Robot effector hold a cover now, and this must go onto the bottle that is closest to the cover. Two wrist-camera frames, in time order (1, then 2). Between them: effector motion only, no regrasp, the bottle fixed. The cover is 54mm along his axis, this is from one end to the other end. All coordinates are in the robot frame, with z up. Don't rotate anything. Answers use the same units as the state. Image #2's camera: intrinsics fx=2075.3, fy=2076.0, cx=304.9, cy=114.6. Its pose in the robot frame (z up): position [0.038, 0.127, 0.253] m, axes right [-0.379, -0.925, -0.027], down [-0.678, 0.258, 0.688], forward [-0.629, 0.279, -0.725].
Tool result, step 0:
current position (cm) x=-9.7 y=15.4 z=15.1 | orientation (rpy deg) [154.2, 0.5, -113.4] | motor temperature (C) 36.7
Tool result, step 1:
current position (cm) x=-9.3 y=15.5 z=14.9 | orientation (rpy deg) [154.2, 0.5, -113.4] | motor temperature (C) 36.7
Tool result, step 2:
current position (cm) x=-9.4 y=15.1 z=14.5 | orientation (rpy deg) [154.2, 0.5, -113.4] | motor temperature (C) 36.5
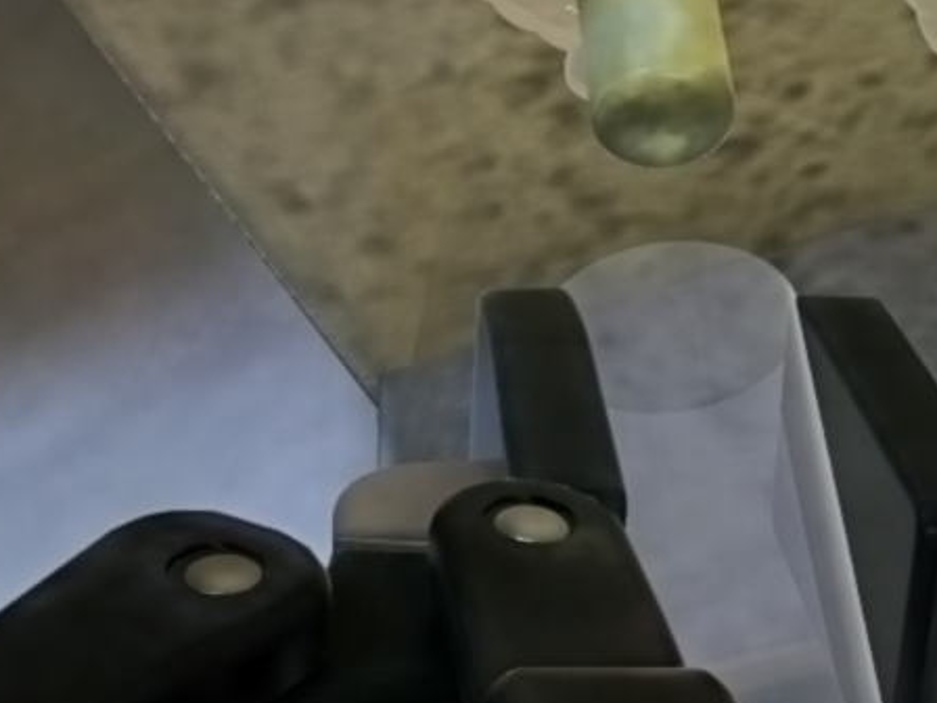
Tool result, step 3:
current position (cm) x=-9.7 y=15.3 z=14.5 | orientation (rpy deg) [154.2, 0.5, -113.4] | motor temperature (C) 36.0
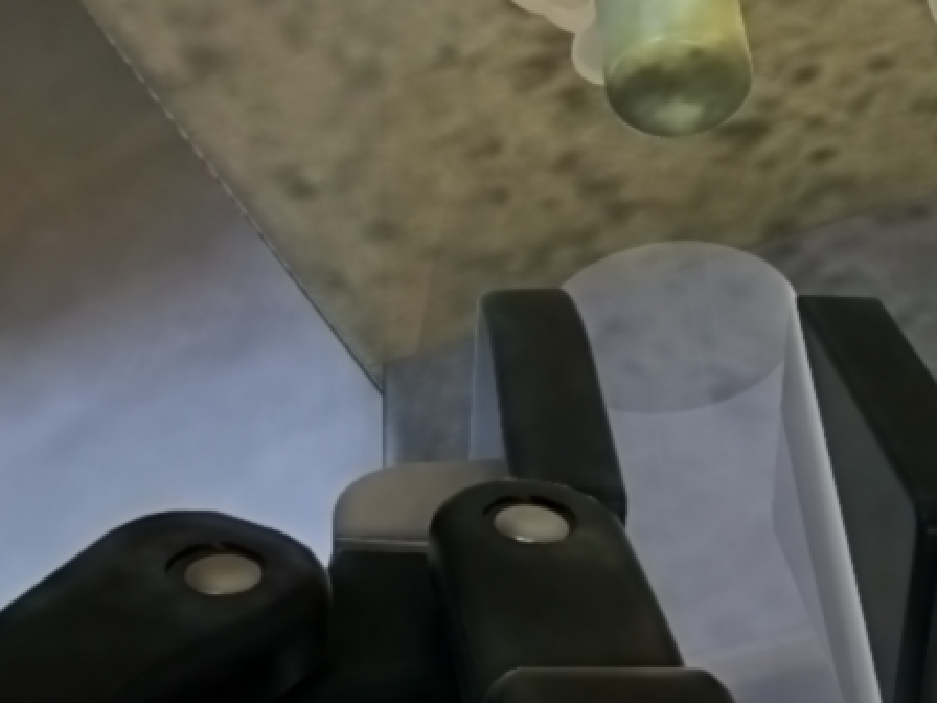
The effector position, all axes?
x=-9.7 y=15.3 z=14.5

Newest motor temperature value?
36.0 C

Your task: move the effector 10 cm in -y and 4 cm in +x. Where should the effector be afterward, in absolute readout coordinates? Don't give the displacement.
x=-5.7 y=5.3 z=14.5
